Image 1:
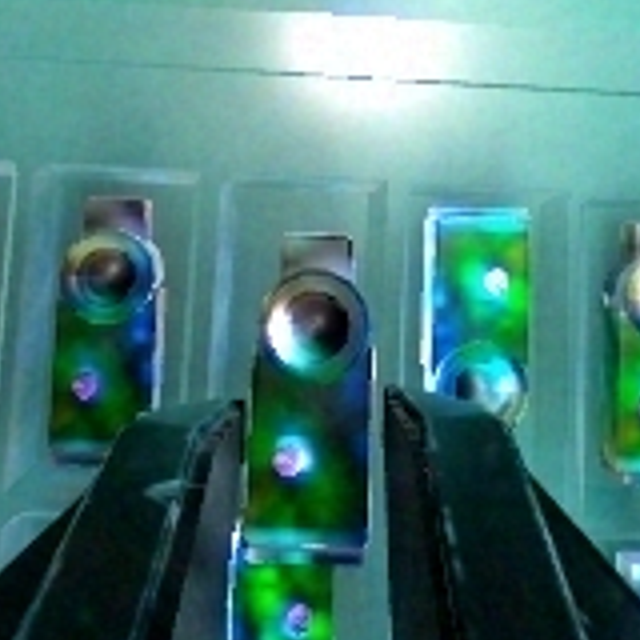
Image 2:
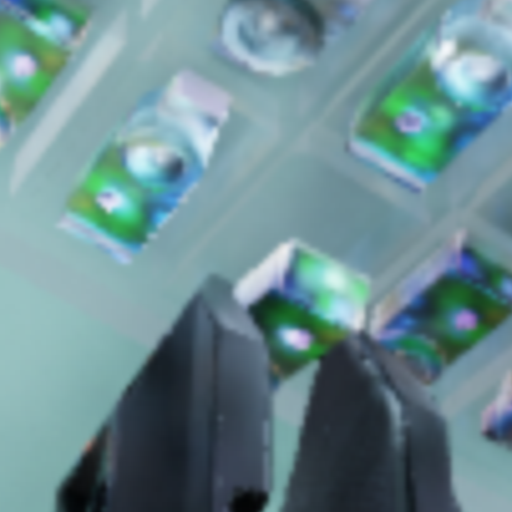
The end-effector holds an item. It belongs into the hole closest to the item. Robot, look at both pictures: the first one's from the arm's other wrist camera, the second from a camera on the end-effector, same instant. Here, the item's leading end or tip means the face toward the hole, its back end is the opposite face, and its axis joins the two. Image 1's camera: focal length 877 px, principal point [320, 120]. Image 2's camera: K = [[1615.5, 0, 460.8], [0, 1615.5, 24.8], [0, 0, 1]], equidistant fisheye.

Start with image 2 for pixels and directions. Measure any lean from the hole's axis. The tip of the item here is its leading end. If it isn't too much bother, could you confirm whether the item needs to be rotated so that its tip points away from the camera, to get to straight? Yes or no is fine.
Yes
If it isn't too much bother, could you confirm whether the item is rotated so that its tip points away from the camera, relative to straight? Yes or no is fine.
No
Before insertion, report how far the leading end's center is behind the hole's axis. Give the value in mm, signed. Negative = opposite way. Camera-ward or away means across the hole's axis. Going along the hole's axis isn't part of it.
-4.1
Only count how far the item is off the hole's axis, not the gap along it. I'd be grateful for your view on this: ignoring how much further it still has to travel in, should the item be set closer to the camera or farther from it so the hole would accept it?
farther
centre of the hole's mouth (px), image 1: [296, 337]
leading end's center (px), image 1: [312, 385]
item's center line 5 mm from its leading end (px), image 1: [311, 388]
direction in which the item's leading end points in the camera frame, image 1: [0.00, 0.23, 0.97]
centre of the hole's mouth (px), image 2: [288, 262]
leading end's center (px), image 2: [273, 307]
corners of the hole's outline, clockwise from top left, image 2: [297, 146], [432, 226], [281, 361], [158, 294]
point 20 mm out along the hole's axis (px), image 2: [257, 372]
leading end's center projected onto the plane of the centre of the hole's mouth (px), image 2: [291, 243]
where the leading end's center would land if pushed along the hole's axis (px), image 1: [308, 368]
